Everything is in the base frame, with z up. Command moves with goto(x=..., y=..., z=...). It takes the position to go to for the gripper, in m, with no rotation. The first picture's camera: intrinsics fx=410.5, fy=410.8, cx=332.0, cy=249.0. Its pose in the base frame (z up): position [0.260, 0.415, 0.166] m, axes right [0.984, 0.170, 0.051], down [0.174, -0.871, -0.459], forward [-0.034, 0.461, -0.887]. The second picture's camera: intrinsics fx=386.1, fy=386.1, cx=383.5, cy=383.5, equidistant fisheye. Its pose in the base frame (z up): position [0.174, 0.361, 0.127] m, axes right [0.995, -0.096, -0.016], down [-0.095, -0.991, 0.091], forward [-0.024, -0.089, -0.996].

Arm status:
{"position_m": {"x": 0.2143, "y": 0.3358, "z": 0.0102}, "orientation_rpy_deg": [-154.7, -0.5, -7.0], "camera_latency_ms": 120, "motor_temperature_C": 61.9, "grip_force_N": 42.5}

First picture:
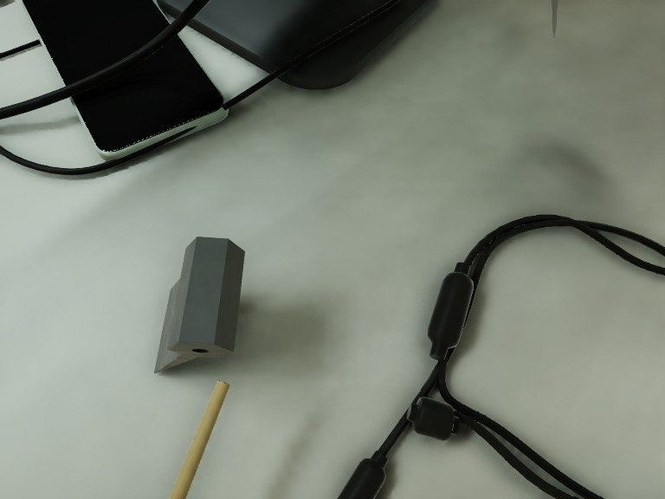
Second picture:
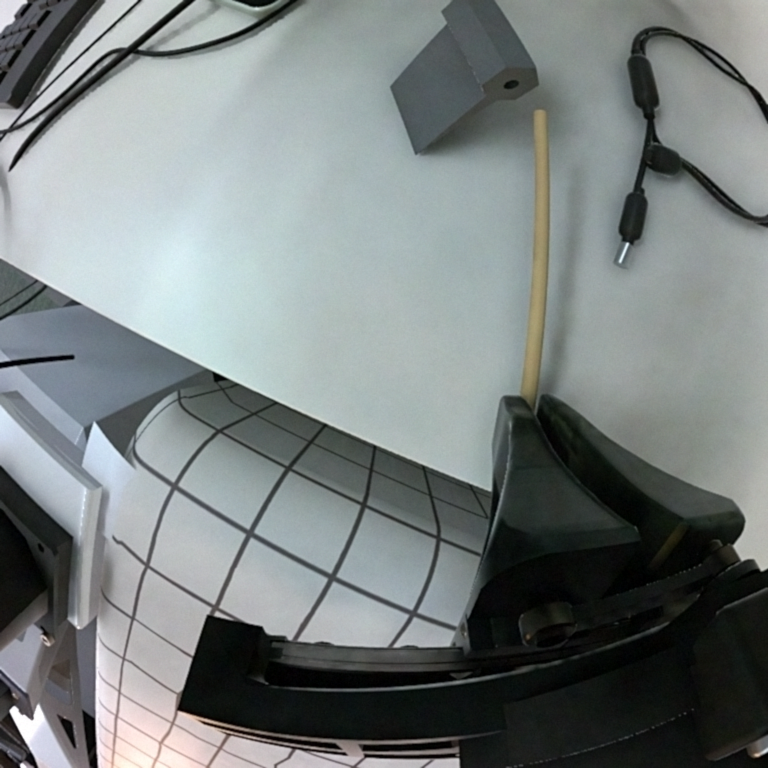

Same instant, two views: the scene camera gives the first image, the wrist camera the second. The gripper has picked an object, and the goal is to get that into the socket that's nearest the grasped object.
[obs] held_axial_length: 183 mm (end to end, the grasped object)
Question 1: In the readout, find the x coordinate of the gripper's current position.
0.2143 m
